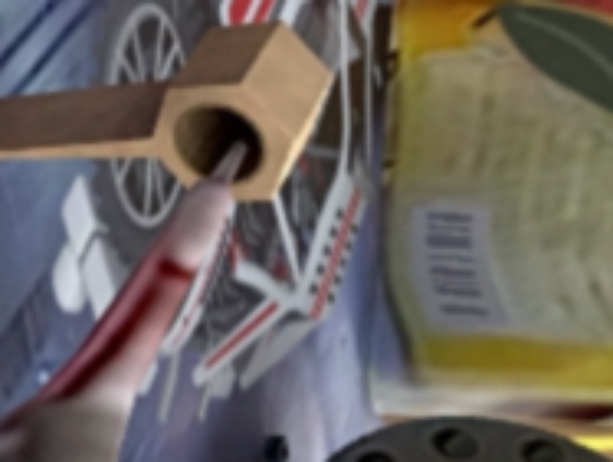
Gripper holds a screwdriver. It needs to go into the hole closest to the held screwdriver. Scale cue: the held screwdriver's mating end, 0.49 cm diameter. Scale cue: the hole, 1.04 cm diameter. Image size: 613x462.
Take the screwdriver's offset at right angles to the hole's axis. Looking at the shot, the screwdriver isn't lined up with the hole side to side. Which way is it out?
Right
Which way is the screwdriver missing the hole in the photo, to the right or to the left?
It's missing it to the right.
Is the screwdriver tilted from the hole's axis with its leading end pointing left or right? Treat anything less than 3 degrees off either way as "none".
none
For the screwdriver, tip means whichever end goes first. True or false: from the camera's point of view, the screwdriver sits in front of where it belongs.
True
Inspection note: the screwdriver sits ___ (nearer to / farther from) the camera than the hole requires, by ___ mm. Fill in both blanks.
Nearer to, 2 mm
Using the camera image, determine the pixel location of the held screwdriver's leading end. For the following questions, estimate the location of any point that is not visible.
[240, 145]
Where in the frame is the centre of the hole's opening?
[219, 145]
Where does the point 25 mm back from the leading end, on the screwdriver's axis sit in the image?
[170, 264]
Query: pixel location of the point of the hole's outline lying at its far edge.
[201, 174]
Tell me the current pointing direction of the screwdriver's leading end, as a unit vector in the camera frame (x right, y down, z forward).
[0.45, -0.52, 0.73]
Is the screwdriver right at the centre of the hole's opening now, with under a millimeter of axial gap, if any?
Yes
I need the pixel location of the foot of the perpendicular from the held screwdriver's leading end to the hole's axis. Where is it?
[217, 147]
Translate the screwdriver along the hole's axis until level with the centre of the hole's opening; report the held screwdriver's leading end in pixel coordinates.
[242, 143]
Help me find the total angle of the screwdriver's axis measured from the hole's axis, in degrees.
1 degree
